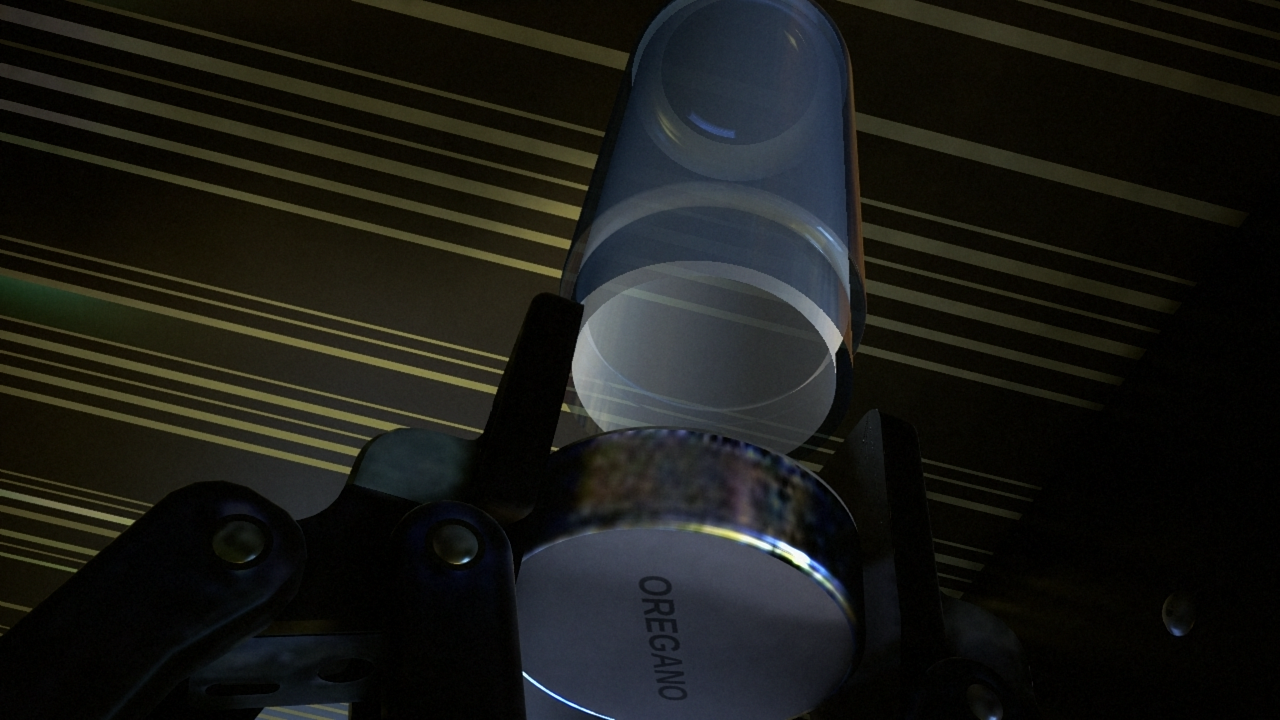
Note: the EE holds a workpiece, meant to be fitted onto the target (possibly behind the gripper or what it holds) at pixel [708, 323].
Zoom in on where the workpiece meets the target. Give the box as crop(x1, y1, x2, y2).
crop(360, 0, 1070, 710)
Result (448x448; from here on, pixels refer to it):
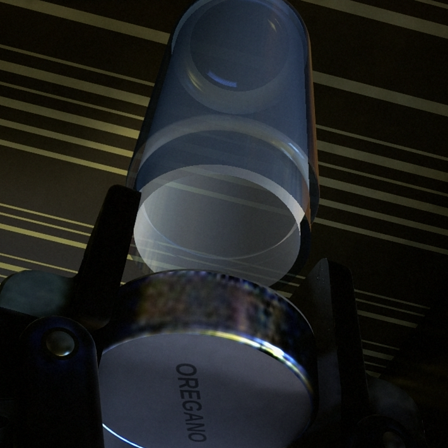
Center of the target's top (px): (220, 204)
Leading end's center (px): (202, 345)
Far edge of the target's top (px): (212, 270)
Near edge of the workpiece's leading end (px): (211, 268)
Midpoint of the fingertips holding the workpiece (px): (217, 247)
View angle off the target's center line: 40°
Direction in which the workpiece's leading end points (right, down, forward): [0.12, -0.67, 0.73]
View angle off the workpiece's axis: 53°
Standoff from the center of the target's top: 30 mm
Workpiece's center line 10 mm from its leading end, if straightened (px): (197, 387)

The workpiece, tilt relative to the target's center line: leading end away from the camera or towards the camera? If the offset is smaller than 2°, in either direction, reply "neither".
neither

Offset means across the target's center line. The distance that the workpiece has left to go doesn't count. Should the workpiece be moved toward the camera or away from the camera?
toward the camera
